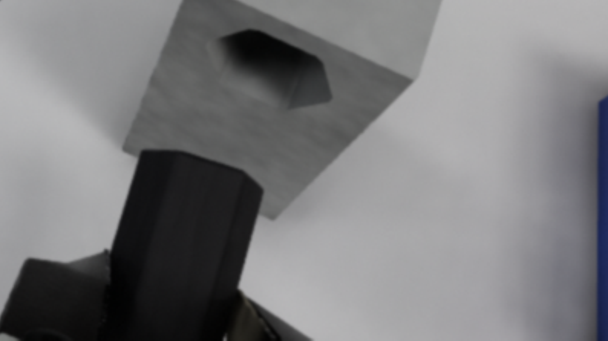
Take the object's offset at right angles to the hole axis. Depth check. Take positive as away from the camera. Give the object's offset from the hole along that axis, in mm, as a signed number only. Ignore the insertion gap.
+7
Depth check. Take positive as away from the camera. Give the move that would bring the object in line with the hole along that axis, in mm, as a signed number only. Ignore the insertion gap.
-7
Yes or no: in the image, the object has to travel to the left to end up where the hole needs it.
No
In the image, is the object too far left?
Yes
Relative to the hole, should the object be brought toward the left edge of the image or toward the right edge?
It should be brought toward the right edge.
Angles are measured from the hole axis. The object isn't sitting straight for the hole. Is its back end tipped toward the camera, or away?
Away
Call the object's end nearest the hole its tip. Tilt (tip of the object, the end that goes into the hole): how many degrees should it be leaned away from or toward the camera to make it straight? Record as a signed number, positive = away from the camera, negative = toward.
14.7°
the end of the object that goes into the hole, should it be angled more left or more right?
right
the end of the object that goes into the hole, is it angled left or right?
left
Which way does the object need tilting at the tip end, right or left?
Right
